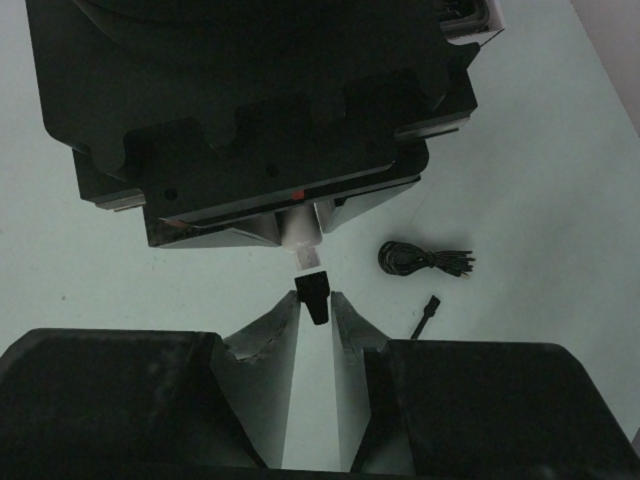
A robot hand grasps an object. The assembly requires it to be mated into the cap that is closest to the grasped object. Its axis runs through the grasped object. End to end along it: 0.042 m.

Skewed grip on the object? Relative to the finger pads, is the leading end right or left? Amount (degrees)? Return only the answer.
1° right
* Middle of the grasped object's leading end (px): (309, 268)
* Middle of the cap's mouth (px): (309, 274)
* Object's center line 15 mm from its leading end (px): (301, 238)
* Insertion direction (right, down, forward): [0.24, 0.97, -0.09]
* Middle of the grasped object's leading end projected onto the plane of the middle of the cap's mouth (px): (310, 274)
